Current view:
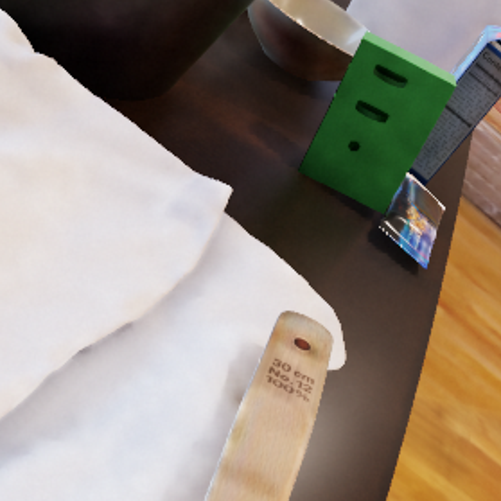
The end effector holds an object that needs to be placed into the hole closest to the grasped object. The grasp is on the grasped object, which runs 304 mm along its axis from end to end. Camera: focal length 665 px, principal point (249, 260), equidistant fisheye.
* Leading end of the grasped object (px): (306, 324)
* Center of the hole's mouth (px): (371, 112)
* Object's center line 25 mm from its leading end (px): (295, 358)
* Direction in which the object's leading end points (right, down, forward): [0.22, -0.38, 0.90]
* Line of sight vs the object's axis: 29°
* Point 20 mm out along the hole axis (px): (368, 121)
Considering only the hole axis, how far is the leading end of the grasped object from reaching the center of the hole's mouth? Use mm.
Can't tell exactly at this size: about 232 to 279 mm. A closer look would help.
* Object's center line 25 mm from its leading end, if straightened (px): (292, 366)
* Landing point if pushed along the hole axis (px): (370, 119)
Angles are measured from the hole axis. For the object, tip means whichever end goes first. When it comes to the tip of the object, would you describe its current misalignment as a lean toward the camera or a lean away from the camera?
Away
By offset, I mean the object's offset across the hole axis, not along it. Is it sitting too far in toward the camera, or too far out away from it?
Too far out away from it
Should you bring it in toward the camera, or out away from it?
In toward the camera
